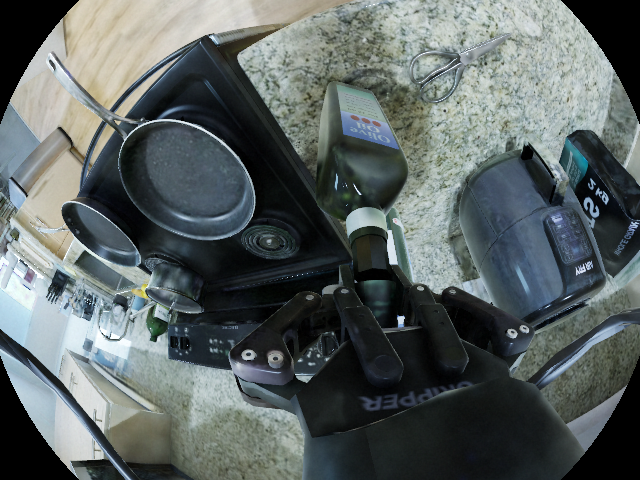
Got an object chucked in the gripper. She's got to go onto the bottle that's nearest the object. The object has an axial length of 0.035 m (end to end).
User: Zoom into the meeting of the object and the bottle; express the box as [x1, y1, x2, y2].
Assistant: [320, 230, 420, 330]
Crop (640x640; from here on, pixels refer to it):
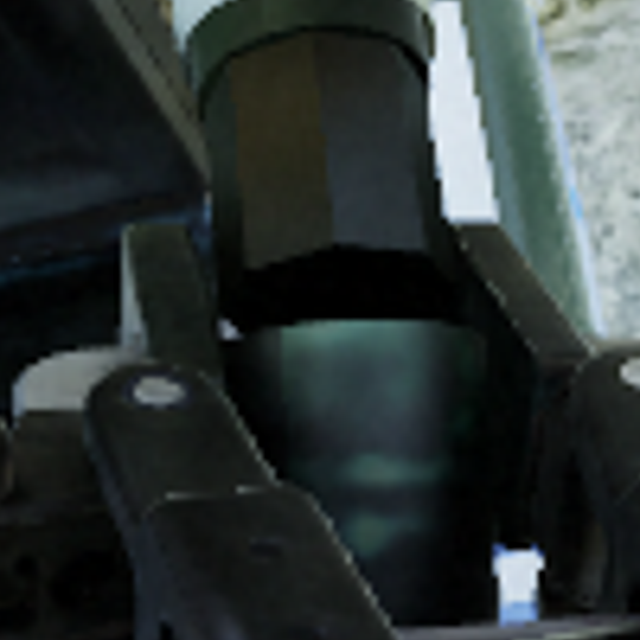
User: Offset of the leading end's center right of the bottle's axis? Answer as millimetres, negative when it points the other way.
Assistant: -0.5
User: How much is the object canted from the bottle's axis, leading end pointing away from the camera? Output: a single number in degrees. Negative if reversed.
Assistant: -13
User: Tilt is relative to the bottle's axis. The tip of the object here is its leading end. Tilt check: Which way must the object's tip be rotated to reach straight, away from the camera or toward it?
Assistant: The tip must be rotated 13° away from the camera.
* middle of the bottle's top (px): (337, 303)
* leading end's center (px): (337, 354)
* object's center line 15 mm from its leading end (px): (344, 498)
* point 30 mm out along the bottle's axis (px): (362, 576)
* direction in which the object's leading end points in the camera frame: [0.01, -0.92, 0.40]
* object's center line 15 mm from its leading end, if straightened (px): (349, 490)
